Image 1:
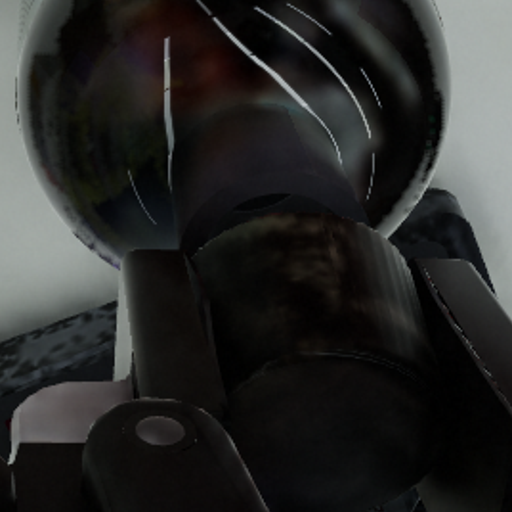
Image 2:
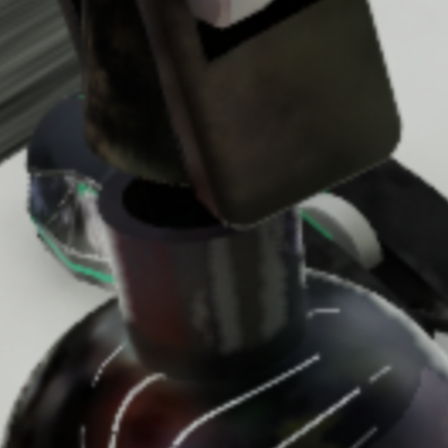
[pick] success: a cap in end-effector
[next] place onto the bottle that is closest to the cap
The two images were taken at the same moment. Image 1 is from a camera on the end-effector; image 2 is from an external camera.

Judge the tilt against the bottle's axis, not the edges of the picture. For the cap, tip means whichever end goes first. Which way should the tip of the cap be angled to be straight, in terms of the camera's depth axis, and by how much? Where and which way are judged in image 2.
Away from the camera, 3.5°
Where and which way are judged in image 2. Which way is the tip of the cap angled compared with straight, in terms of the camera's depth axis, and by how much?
Toward the camera, 3.5°
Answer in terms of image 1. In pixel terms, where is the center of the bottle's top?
(276, 255)
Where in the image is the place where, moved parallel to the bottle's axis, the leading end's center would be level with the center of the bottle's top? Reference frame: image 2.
(213, 179)
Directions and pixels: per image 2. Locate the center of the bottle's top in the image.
(197, 189)
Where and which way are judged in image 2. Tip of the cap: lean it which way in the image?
Right
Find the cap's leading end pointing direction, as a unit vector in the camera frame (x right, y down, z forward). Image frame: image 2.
[-0.04, 0.92, 0.40]
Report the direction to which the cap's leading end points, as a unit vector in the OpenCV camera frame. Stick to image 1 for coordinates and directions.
[-0.01, -0.59, 0.80]
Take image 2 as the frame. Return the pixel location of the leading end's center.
(206, 135)
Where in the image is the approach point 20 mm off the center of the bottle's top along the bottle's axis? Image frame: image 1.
(305, 365)
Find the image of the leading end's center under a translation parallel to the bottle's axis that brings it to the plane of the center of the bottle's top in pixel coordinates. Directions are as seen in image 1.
(282, 273)
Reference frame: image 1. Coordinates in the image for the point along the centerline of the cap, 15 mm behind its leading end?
(311, 404)
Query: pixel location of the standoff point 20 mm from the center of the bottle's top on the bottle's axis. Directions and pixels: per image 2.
(172, 24)
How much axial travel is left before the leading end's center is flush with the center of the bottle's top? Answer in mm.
5 mm
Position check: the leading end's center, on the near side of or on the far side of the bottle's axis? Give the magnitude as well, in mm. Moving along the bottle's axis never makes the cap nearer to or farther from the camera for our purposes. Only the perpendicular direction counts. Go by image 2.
2 mm to the far side
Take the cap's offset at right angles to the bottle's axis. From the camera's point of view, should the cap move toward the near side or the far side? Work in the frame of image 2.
Toward the near side.
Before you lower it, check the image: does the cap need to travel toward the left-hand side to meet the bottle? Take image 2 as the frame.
Yes
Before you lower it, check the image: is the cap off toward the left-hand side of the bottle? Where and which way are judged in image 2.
No
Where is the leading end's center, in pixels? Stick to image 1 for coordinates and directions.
(290, 301)
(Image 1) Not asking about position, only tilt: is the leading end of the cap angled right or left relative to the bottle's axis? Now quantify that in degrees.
2.5 deg right
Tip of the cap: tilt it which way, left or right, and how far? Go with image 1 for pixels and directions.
2.5° to the left
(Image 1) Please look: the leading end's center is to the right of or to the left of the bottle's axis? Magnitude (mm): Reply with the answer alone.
0 mm
